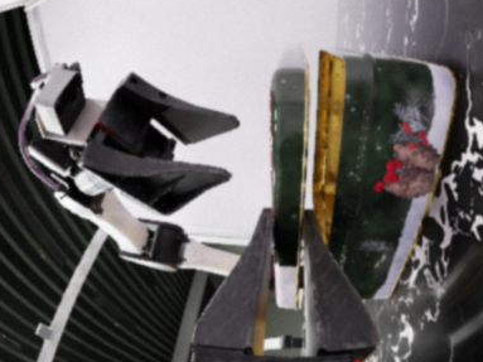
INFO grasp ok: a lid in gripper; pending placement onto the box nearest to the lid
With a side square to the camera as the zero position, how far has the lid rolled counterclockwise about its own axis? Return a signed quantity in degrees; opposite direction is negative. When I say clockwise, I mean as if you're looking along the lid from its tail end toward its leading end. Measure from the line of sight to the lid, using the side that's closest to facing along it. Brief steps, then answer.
Across its leading end, its midline runs from [298, 238] to [304, 48]
Square to the camera, that would run from [299, 266] to [302, 56]
So it's rolled about 30° clockwise
=> -30

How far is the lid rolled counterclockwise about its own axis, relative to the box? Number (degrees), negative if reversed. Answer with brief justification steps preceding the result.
Across its leading end, its midline runs from [298, 238] to [304, 48]
Matched to the box, that would run from [298, 243] to [304, 47]
So it's rolled about 4° clockwise
=> -4

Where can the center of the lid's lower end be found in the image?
[301, 161]

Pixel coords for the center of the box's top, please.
[321, 155]

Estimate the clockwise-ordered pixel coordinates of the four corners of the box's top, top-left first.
[319, 47], [348, 53], [318, 307], [312, 189]

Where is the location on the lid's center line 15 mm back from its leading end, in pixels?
[283, 161]

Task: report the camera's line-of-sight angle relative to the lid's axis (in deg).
88°

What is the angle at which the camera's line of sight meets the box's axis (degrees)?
85°

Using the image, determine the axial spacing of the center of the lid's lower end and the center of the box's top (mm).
16.3 mm

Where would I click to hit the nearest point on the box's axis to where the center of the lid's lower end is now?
[301, 154]

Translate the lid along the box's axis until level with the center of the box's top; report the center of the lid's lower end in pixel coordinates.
[322, 162]
